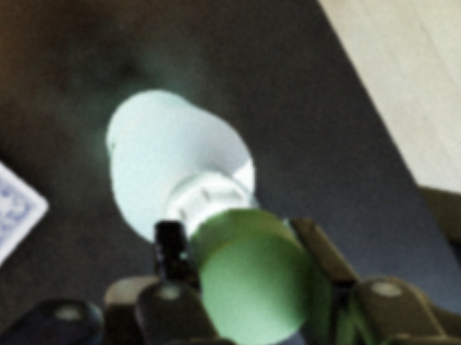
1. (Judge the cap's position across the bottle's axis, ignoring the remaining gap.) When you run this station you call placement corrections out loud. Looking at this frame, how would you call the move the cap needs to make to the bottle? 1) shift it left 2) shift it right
1

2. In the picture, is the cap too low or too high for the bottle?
It's too low in the picture.

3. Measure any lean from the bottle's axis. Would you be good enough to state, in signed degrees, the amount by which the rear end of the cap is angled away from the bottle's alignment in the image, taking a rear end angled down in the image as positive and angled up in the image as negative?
+4.6°
